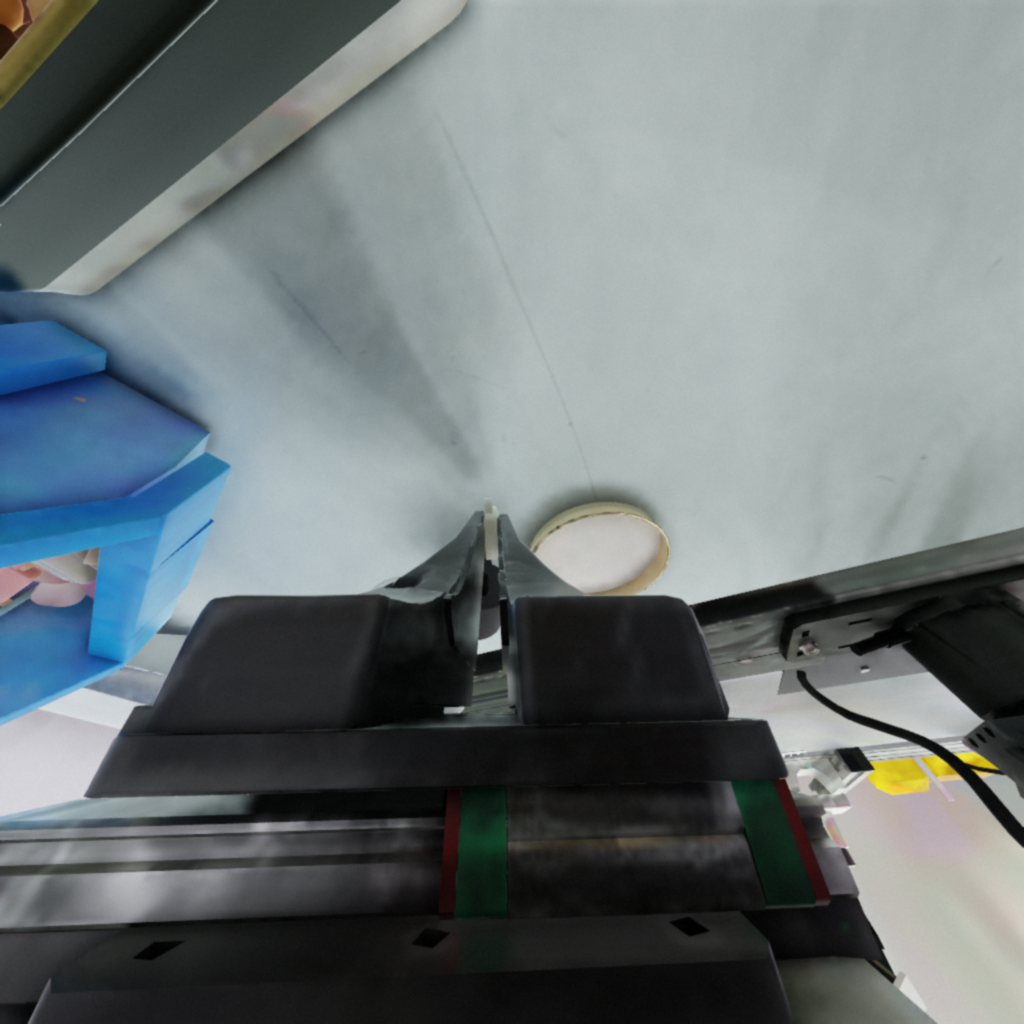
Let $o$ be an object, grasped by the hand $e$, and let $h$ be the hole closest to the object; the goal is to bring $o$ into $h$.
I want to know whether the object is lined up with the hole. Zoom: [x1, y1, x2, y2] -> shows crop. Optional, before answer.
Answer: [410, 460, 570, 620]
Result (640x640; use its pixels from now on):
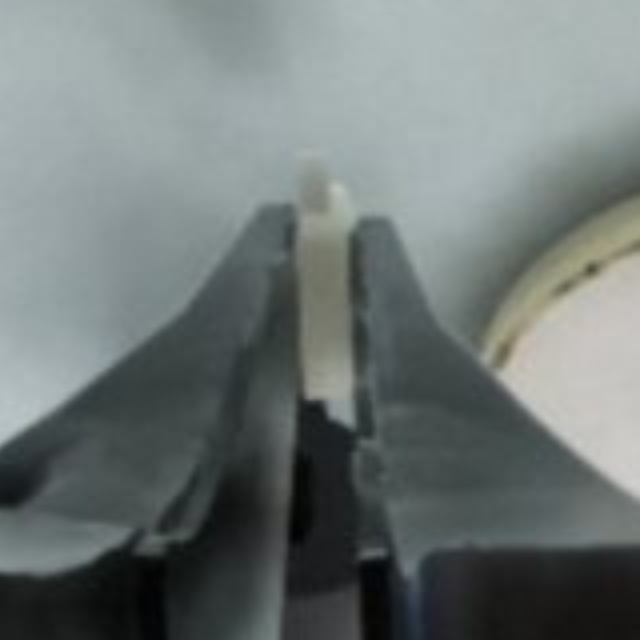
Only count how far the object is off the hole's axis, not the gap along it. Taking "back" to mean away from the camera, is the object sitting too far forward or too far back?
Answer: too far back
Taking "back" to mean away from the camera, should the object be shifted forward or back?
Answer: forward
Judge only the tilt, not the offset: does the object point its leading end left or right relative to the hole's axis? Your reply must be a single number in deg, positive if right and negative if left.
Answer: 9
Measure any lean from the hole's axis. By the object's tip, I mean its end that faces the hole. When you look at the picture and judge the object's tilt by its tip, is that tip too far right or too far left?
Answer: The tip is too far right.
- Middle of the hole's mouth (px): (288, 496)
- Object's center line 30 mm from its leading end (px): (322, 177)
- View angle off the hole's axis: 37 deg
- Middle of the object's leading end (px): (328, 380)
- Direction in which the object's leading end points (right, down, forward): [-0.01, 0.86, 0.51]
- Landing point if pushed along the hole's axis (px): (309, 486)
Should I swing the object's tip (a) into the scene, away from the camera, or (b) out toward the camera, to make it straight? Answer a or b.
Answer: a
